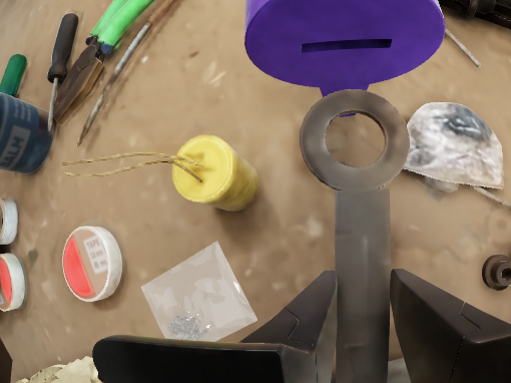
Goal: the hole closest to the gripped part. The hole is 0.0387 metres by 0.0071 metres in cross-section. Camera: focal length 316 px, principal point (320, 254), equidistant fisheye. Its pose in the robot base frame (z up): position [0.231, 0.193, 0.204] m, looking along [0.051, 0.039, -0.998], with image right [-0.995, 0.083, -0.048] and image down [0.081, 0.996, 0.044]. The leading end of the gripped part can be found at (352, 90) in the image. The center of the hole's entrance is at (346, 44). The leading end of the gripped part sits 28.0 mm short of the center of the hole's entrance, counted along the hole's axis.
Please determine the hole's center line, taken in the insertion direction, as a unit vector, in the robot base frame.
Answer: [0.00, -1.00, 0.00]
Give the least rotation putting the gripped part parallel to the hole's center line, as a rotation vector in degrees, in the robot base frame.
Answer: [0, 0, 4]
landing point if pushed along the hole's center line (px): (344, 33)
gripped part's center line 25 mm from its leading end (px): (355, 153)
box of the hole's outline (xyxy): [300, 39, 392, 53]
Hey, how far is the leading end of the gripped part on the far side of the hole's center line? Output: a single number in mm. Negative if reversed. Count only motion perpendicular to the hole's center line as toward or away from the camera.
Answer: -8.7
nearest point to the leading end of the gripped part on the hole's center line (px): (354, 100)
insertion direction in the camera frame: [-0.08, -1.00, -0.04]
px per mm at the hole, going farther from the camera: 1.3
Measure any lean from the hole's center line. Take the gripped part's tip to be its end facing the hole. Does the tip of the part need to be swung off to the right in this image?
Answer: No.
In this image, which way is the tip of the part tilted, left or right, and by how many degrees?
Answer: Right, 4 degrees
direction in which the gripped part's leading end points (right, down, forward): [-0.01, -1.00, -0.05]
